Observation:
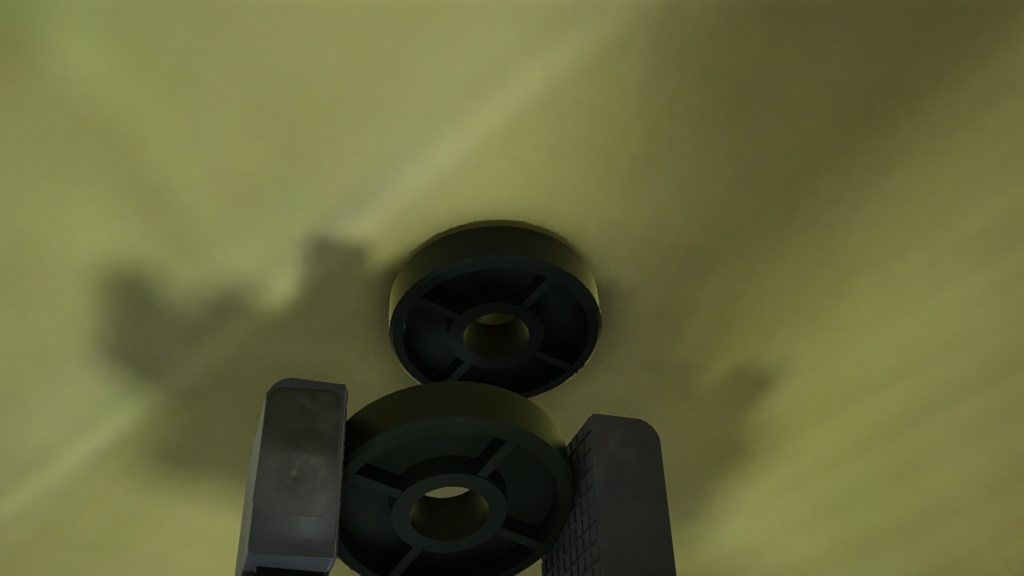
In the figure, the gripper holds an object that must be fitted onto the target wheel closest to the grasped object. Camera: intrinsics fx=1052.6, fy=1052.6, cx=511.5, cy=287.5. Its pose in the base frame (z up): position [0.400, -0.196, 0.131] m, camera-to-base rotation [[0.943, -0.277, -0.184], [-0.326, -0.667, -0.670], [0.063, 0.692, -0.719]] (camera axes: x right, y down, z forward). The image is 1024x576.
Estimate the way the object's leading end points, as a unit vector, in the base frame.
[-0.10, -0.10, -0.99]
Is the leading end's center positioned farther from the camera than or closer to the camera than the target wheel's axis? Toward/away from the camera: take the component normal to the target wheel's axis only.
Closer
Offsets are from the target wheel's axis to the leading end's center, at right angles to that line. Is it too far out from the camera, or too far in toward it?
Too far in toward the camera, 2 mm.
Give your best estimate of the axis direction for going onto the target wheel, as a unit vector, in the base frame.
[0.00, 0.00, -1.00]
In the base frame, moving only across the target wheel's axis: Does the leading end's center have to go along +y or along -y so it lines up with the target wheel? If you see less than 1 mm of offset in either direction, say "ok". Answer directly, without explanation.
-y
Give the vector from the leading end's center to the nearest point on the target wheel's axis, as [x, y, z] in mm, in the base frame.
[5.5, -4.5, 0.0]
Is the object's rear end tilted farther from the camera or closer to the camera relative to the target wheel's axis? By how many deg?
7° closer
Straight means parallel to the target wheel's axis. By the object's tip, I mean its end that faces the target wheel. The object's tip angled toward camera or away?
away
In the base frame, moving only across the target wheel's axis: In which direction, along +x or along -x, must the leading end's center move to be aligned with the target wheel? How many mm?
6 mm +x
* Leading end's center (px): (445, 471)
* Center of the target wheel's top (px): (496, 336)
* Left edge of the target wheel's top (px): (388, 341)
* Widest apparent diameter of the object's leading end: 248 px
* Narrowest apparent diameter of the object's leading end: 173 px
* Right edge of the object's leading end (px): (566, 459)
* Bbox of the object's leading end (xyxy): [319, 377, 566, 553]
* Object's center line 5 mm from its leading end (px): (448, 506)
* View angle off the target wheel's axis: 47°
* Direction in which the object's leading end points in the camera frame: [-0.12, -0.59, 0.80]
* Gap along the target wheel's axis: 22 mm
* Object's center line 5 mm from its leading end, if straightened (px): (445, 510)
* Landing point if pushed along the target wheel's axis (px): (442, 325)
